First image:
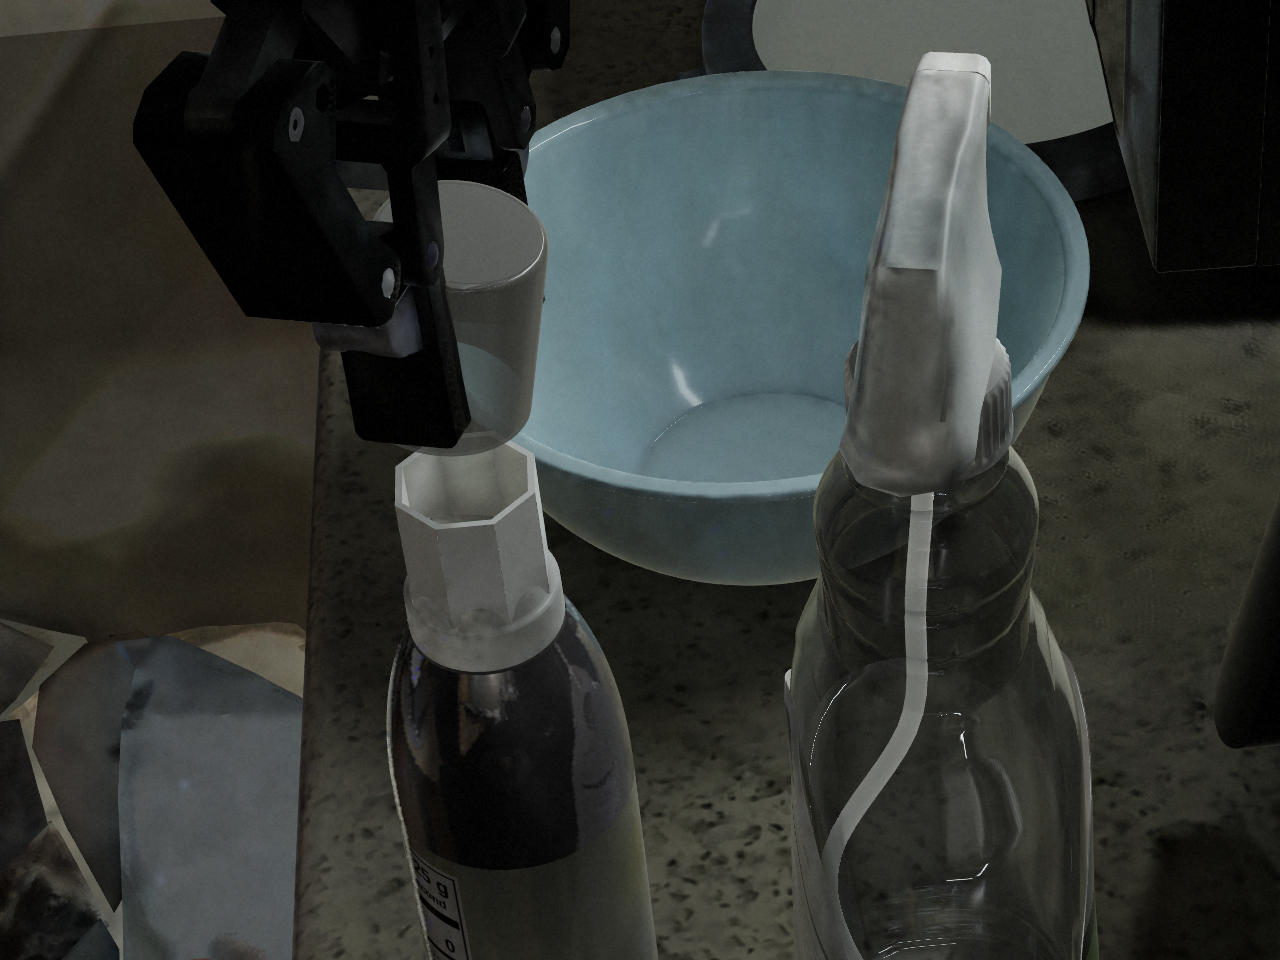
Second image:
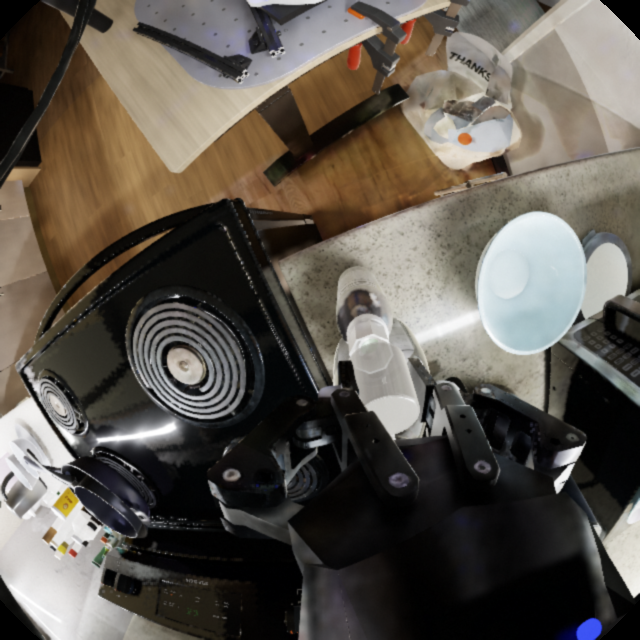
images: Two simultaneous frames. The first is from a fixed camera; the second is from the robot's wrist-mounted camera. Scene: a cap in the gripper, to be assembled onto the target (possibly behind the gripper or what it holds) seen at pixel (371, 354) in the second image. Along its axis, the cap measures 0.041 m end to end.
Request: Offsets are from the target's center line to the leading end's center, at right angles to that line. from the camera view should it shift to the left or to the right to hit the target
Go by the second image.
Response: to the left

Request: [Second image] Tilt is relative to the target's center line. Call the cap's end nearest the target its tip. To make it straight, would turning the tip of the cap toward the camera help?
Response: No

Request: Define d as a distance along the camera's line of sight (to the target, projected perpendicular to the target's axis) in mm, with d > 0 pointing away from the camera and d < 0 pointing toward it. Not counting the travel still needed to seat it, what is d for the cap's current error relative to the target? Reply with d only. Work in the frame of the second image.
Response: -2.3

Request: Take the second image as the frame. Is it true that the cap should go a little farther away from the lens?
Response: Yes

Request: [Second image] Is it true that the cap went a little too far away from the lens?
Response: No
